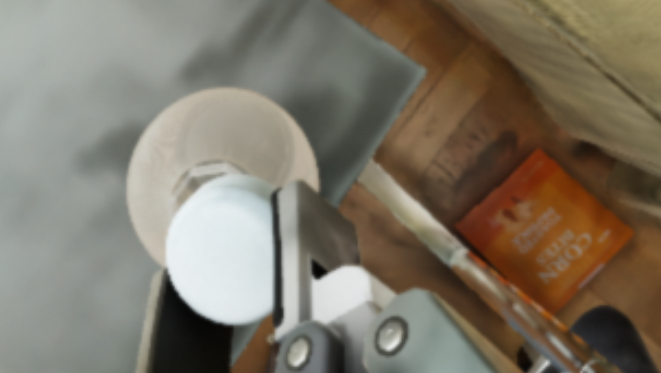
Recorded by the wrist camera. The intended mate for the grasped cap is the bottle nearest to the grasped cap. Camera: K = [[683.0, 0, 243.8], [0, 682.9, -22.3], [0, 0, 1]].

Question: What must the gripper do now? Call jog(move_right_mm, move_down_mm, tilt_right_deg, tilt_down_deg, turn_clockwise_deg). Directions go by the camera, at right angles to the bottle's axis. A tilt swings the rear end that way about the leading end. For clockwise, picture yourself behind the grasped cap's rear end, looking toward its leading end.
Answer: jog(-7.0, -3.1, 9, -6, 0)
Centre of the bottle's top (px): (213, 215)
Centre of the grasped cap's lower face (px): (240, 237)
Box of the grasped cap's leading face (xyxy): [179, 173, 303, 302]
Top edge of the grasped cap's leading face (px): (239, 173)
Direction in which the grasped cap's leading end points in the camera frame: [0.18, 0.04, 0.98]

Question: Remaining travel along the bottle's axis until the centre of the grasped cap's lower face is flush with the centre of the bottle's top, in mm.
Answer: Can't tell exactly from nearly end-on: about 0 to 18 mm. A side view would help.
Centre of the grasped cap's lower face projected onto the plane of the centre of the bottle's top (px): (241, 228)
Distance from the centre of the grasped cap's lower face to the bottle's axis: 7.6 mm
